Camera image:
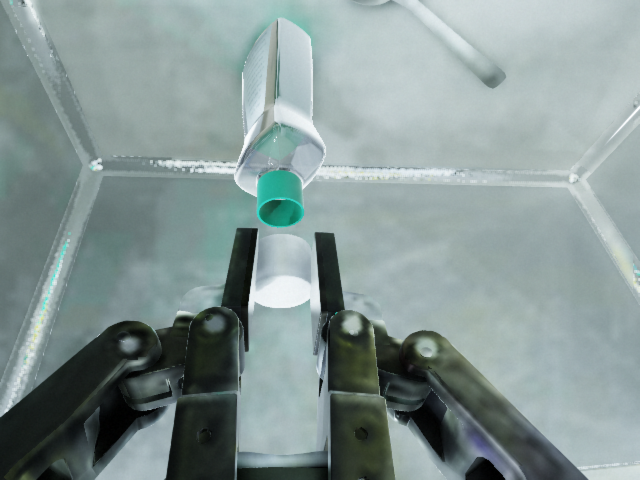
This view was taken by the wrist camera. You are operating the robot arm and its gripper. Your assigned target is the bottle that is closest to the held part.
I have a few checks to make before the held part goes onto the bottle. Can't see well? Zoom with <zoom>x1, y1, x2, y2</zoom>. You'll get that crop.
<zoom>210, 170, 370, 330</zoom>
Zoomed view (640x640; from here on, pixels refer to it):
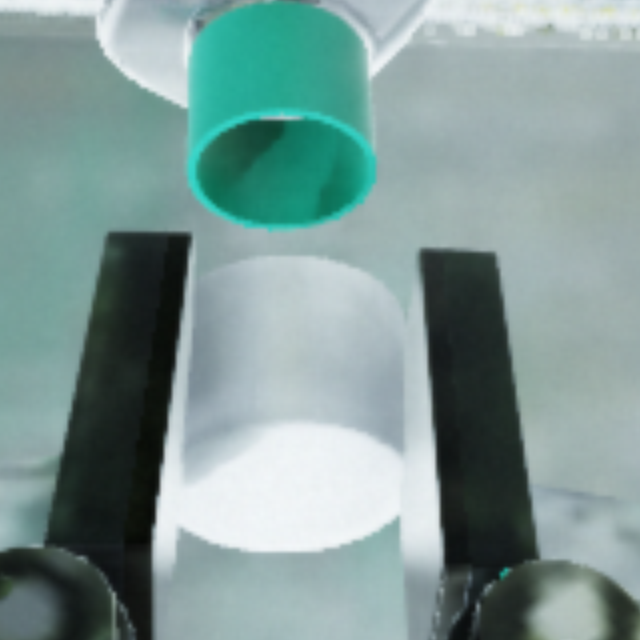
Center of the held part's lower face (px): (284, 330)
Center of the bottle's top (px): (282, 173)
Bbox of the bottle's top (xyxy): [188, 110, 376, 229]
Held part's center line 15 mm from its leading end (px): (288, 463)
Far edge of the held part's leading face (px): (287, 398)
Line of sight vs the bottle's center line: 51 deg
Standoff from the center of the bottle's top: 22.0 mm
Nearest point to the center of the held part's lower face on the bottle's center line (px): (288, 347)
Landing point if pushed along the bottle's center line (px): (279, 155)
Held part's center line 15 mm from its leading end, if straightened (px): (289, 468)
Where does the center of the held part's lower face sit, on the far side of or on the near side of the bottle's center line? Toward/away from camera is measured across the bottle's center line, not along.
Near side
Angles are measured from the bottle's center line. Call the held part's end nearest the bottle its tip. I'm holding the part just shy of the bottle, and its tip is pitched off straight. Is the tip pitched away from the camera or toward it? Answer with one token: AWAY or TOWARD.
AWAY
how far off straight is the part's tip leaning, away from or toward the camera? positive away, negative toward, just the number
+3°
